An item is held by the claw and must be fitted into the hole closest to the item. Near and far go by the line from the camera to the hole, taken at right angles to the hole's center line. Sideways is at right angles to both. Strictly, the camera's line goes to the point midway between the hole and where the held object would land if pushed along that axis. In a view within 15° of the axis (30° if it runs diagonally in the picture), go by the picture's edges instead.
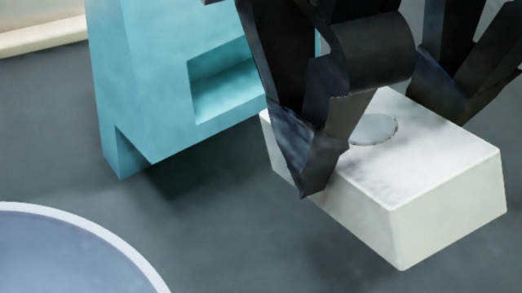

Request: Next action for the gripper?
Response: Swing the item's rear end 4° toward the bottom of the picture and 10° further from the camera, pivoting on its leading end. Shift the item 2.3 mm toward the bottom of the picture. Then guide it straight in.
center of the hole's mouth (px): (244, 69)
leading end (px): (311, 117)
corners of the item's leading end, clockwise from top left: (256, 112), (352, 65), (362, 121), (270, 169)
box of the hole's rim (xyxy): [185, 12, 298, 125]
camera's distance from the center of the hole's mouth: 37.8 cm
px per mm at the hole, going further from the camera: 2.1
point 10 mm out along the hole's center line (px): (261, 83)
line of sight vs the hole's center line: 46°
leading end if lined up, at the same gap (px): (303, 120)
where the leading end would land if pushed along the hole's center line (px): (251, 66)
